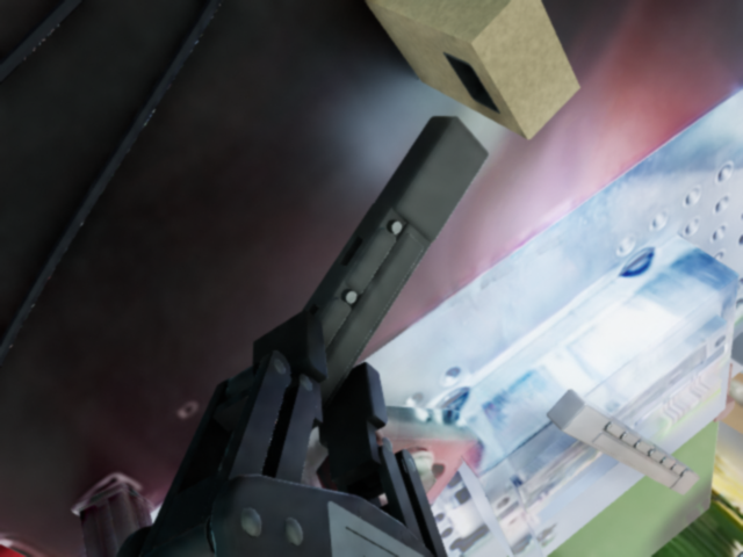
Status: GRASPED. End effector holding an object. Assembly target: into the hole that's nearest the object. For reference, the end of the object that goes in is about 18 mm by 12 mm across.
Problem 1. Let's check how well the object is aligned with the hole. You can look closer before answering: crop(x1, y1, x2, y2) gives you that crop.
crop(320, 20, 640, 340)
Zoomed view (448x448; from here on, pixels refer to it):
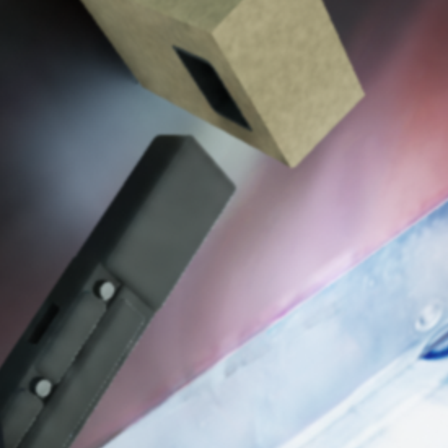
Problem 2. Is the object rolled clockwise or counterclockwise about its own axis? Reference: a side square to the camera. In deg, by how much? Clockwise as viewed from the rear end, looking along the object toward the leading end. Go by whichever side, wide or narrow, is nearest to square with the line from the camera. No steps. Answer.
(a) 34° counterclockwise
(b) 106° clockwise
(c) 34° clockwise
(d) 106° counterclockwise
c
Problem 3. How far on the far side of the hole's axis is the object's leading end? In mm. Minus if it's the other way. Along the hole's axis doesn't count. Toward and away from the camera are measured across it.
+4.0
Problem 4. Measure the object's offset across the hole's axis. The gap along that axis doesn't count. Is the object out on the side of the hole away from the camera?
Yes
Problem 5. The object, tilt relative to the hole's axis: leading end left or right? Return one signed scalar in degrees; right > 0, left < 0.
-10
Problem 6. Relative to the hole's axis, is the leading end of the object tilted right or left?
left
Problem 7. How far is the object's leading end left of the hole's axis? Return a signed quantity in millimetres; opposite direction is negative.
-8.1
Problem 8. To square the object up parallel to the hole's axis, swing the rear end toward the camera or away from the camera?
away
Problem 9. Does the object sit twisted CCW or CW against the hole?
It sits twisted 10° CCW.
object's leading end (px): (198, 159)
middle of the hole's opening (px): (212, 88)
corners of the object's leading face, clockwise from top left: (155, 131), (192, 131), (241, 187), (203, 185)
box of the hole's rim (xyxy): [174, 48, 249, 128]
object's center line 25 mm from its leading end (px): (135, 255)
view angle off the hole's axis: 75°
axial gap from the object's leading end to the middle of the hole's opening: 11.4 mm
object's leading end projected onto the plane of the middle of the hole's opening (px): (236, 120)
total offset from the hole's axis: 9.1 mm
